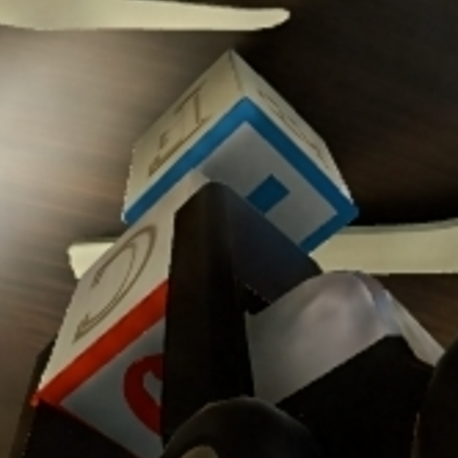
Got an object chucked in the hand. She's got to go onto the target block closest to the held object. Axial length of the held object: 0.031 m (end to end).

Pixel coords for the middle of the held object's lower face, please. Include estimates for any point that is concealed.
(199, 279)

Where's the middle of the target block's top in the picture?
(242, 216)

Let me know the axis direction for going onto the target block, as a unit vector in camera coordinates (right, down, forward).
[0.07, -0.65, 0.76]

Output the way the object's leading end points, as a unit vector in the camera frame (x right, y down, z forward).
[0.13, -0.59, 0.80]

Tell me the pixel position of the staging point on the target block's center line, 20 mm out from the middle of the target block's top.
(250, 294)

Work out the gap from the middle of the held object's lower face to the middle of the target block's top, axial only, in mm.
3 mm

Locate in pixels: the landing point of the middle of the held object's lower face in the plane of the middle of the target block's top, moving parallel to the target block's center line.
(199, 267)

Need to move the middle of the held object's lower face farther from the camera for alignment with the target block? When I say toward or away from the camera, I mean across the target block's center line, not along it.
no

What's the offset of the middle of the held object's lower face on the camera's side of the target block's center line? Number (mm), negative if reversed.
-10

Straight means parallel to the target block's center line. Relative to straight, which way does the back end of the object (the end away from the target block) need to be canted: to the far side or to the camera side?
Far side

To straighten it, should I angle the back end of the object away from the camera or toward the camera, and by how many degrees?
Away from the camera, 4 degrees

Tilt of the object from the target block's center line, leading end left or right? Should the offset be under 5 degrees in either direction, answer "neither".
neither

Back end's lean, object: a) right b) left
b

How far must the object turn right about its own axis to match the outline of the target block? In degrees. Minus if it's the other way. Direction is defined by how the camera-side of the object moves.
0

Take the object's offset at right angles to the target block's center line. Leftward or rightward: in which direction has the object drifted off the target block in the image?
Leftward

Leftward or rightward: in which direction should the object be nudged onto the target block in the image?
Rightward
